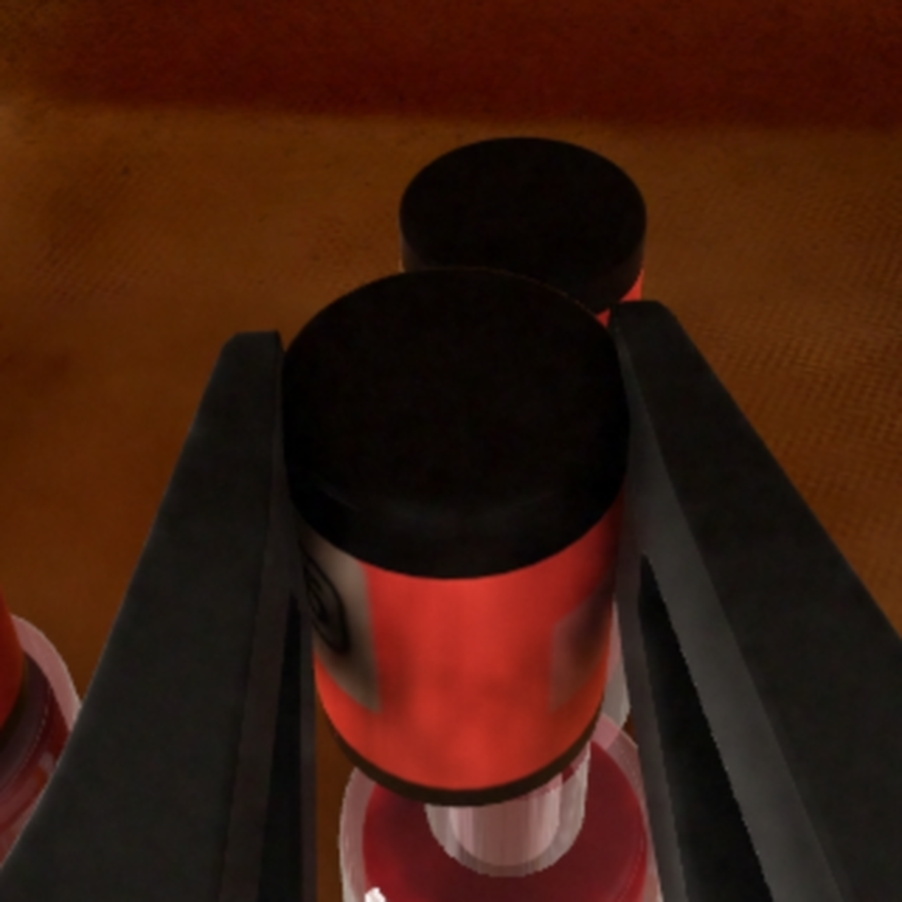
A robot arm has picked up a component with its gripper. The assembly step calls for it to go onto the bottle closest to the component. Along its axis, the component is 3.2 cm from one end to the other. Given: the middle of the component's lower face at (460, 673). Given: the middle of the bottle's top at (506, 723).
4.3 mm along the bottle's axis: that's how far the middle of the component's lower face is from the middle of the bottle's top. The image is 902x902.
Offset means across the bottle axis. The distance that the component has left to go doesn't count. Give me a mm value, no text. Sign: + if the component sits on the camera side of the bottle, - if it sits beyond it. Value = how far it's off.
-1.4
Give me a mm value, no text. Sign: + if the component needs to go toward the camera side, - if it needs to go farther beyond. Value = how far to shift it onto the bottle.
1.4
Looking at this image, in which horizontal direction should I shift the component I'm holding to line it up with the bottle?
To the right.
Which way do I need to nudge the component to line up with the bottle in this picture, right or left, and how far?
Right, 3.4 mm
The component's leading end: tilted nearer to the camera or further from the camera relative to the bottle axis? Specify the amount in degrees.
further, 1°
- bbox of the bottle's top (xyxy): [420, 650, 591, 802]
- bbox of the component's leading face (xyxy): [318, 559, 604, 807]
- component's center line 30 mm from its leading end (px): (451, 396)
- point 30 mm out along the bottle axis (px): (511, 456)
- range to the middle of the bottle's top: 11.1 cm
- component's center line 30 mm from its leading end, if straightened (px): (455, 390)
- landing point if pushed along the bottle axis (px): (461, 705)
